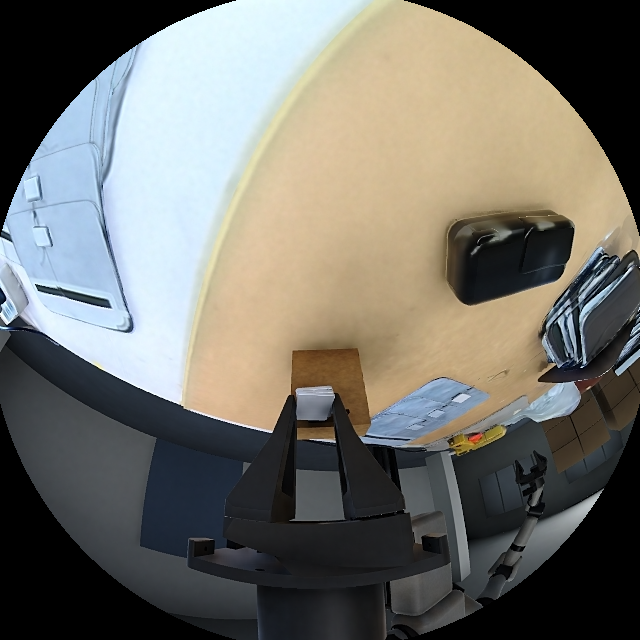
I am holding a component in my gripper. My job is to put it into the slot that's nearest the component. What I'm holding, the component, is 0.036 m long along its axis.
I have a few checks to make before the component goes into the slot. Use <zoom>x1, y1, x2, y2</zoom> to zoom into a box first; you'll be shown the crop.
<zoom>240, 350, 370, 480</zoom>
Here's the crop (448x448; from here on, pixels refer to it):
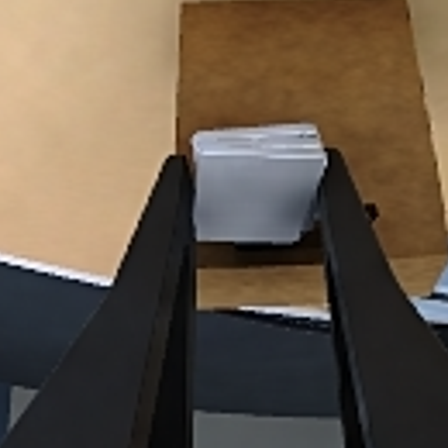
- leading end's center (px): (259, 230)
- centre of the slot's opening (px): (307, 228)
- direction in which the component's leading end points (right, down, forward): [-0.01, 0.76, 0.65]
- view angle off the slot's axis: 22°
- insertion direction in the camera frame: [0.00, 0.73, 0.69]
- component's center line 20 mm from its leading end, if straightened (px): (257, 188)
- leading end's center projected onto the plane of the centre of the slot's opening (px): (259, 230)
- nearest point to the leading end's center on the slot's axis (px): (307, 228)
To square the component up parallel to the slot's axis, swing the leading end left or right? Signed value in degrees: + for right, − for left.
0
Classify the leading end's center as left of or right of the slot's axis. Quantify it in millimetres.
9.5 mm left
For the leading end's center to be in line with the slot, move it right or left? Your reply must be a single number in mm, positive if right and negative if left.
9.5
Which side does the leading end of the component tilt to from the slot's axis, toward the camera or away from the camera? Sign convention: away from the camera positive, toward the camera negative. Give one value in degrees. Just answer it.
-3
